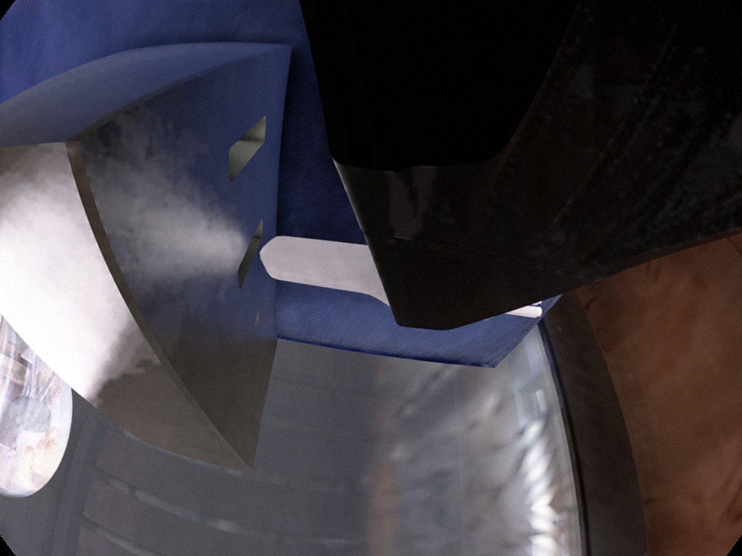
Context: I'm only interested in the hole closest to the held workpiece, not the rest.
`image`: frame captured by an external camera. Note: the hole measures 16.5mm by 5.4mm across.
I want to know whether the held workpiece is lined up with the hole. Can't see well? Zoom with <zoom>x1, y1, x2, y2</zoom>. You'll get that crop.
<zoom>210, 120, 440, 350</zoom>
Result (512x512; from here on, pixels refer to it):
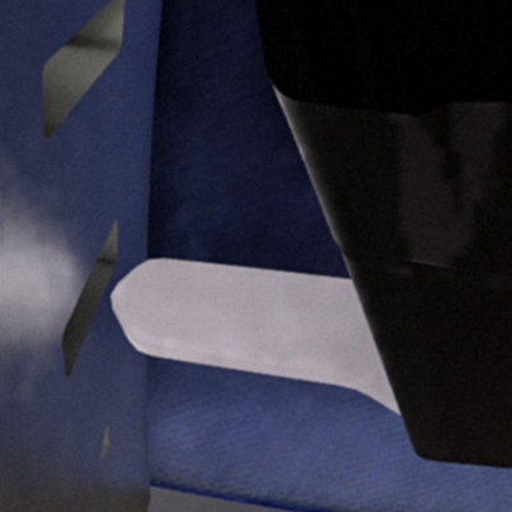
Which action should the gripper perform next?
Swing the held workpiece's rear end 2 degrees down in the image, pivoting on its leading end. Turn it 27 degrees clockwise, as seen from its rear end. Then slide it straight in.
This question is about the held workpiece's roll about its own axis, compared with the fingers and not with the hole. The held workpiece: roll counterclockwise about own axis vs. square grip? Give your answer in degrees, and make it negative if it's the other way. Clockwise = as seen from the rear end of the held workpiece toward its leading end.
+19
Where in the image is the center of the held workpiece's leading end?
(113, 301)
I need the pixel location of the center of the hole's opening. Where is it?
(92, 294)
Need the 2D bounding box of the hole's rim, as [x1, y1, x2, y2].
[61, 217, 117, 382]
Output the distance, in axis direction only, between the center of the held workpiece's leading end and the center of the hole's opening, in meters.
0.002 m
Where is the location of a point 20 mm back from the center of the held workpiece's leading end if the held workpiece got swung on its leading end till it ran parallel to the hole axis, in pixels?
(333, 339)
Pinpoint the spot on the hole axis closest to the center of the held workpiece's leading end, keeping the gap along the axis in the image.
(115, 298)
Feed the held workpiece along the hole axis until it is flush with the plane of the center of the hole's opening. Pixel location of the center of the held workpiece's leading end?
(90, 297)
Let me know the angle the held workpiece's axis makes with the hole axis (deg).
2 degrees
